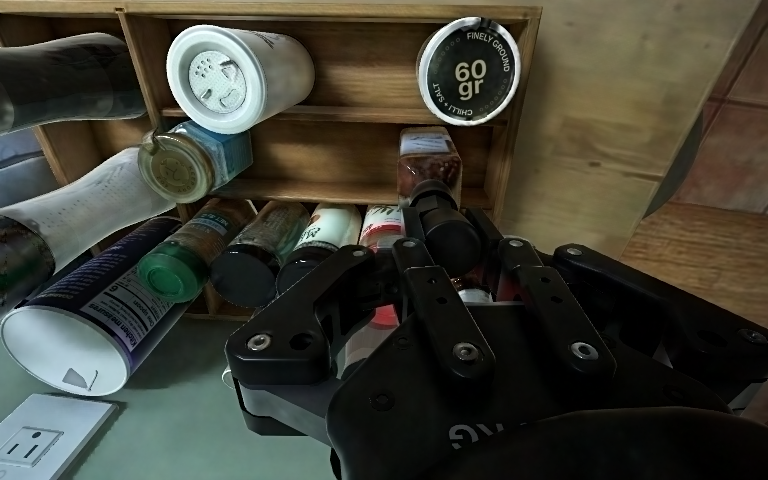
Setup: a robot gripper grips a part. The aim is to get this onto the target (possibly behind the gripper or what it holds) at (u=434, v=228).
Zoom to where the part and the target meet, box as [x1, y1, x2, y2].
[380, 170, 490, 280]
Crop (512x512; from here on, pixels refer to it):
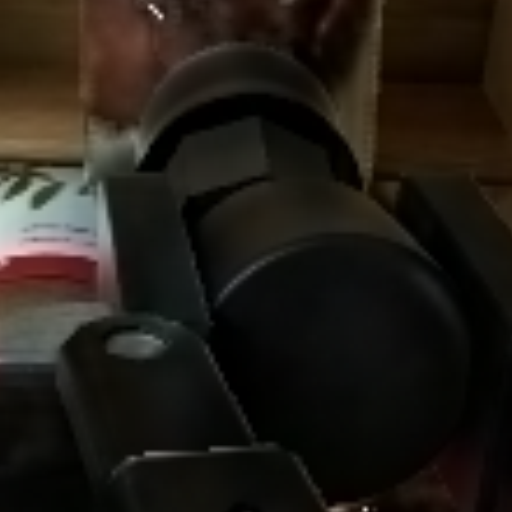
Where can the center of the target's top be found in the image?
[253, 270]
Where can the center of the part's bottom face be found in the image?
[290, 300]
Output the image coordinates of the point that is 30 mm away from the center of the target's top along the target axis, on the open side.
[276, 427]
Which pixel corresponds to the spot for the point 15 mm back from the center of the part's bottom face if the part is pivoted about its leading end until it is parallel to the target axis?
[304, 376]
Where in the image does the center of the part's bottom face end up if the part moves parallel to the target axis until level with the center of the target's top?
[286, 282]
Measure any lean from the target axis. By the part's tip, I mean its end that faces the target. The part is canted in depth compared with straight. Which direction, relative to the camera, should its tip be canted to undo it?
Toward the camera
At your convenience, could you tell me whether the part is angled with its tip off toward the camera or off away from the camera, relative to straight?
Away
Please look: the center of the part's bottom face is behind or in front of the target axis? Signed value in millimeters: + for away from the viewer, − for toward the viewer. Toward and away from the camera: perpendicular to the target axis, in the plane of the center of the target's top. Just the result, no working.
2.1
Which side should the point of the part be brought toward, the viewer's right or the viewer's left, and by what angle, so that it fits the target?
The viewer's right, 7°
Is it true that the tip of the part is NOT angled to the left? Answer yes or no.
no
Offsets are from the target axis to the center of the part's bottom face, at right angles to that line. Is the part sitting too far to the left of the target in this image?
No
